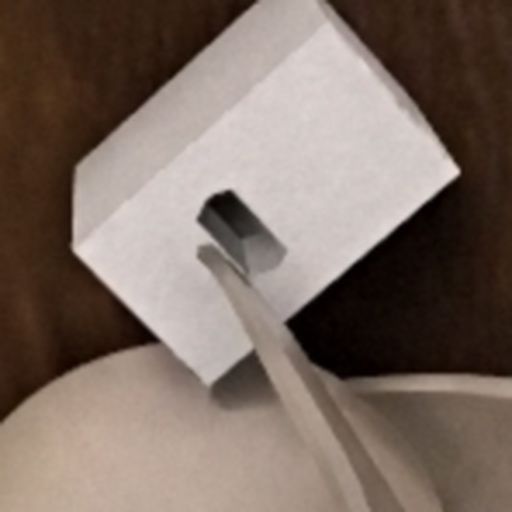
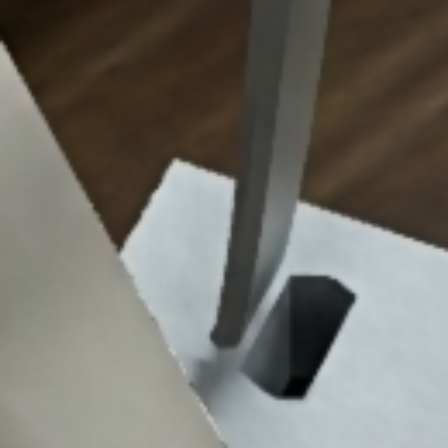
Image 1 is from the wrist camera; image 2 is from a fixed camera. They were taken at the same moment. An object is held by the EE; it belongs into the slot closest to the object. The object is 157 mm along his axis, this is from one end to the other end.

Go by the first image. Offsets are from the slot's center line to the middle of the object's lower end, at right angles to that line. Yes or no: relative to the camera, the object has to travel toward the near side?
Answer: Yes
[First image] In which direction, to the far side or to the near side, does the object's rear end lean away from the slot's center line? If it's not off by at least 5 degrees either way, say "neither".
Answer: neither
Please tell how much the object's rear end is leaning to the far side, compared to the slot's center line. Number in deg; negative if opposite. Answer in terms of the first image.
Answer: -1.6
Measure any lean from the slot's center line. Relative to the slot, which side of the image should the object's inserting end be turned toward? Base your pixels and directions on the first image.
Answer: Right
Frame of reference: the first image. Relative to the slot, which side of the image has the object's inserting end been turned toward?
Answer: Left
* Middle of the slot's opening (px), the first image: (241, 234)
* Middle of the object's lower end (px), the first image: (225, 271)
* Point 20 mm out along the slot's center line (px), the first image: (254, 287)
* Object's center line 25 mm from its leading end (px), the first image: (260, 331)
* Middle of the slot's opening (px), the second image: (297, 334)
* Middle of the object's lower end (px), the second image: (244, 305)
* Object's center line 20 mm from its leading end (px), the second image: (262, 168)
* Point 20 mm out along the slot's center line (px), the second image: (297, 187)
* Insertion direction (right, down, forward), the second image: [0.14, 0.57, 0.81]
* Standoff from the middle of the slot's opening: 3.5 mm
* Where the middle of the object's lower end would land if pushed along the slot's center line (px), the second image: (245, 329)
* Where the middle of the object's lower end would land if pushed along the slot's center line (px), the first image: (223, 262)
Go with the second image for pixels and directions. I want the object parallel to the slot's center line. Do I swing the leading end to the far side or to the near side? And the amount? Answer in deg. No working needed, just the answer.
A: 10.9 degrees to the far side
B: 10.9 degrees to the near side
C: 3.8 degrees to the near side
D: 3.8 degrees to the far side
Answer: C
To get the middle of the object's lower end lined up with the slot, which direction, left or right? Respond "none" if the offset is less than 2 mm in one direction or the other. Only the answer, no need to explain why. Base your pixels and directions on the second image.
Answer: Right
